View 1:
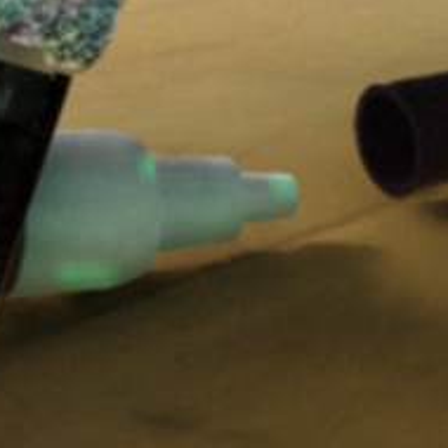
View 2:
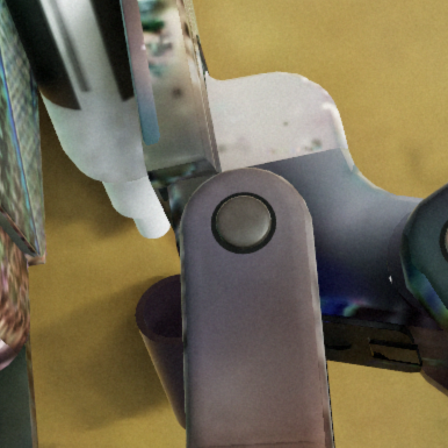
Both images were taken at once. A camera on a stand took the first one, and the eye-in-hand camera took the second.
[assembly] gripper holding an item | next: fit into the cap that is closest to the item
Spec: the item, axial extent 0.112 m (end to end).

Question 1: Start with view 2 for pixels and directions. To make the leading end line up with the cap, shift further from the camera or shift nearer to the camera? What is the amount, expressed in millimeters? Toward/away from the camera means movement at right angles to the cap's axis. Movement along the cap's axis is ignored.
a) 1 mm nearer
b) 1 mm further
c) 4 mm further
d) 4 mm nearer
d

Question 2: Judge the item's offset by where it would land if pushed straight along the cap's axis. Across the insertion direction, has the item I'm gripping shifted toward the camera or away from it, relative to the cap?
It has shifted away from the camera.

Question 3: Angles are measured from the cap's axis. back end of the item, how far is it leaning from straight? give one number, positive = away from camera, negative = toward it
-9°

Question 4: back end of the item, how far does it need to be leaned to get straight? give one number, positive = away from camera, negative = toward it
+9°
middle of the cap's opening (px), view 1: [387, 140]
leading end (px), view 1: [288, 195]
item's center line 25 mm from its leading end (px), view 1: [92, 208]
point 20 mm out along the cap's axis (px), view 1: [249, 173]
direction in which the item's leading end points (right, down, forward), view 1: [0.87, 0.04, 0.49]
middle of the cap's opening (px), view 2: [179, 307]
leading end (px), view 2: [154, 225]
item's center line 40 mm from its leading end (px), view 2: [91, 35]
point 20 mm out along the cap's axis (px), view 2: [150, 218]
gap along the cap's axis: 15 mm
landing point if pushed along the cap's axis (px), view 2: [175, 291]
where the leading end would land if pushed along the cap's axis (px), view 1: [390, 169]
